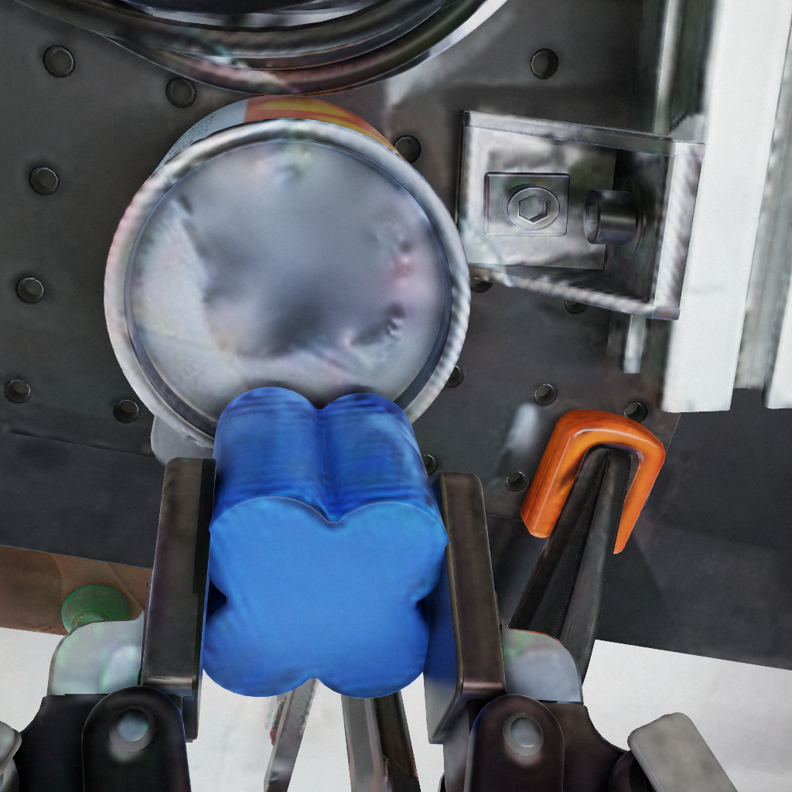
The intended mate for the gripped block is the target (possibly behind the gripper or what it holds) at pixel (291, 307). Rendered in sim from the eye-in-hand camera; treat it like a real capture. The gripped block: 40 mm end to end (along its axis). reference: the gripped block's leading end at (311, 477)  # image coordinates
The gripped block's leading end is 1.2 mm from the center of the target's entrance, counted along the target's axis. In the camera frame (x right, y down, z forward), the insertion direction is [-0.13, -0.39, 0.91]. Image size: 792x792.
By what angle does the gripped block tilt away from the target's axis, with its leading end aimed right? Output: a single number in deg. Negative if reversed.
+0.4

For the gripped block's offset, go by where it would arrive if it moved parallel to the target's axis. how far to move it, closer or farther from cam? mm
closer, 33.7 mm

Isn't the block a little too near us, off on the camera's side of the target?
No

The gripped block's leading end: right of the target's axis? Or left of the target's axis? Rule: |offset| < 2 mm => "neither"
neither
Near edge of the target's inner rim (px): (274, 140)
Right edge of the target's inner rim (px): (451, 292)
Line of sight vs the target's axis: 17.4°
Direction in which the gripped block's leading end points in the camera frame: [-0.13, -0.40, 0.91]
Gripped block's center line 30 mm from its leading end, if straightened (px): (320, 564)
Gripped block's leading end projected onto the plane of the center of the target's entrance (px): (311, 474)
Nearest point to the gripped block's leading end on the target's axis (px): (292, 309)
